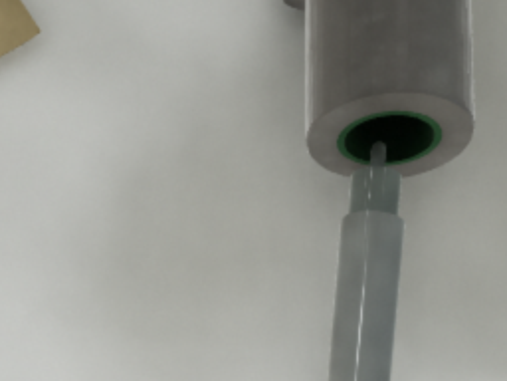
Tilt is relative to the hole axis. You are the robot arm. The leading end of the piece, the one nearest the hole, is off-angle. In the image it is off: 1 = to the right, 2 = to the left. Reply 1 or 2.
1

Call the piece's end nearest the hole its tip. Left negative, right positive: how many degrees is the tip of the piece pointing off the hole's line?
6°

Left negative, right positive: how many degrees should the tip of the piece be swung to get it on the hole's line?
-6°

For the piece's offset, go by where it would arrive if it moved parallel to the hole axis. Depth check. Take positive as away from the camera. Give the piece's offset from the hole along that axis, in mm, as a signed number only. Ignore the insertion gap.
-3.2

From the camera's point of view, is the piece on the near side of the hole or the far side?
The near side.

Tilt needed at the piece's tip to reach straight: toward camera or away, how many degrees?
Away, 4°

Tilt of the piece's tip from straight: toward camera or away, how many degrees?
Toward, 4°

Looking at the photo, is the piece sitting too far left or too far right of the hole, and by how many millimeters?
Too far left, 1.7 mm
